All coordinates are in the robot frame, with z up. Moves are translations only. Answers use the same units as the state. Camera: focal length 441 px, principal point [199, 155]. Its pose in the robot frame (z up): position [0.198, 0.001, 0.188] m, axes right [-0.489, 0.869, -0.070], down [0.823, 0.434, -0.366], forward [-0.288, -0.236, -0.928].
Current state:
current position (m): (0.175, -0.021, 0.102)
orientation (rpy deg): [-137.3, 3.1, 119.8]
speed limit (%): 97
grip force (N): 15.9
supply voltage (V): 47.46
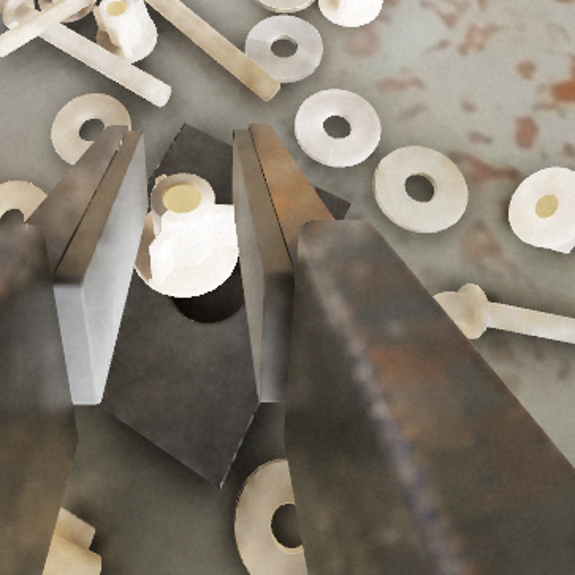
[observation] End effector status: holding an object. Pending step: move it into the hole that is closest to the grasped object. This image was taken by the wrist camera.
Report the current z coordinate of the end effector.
0.102
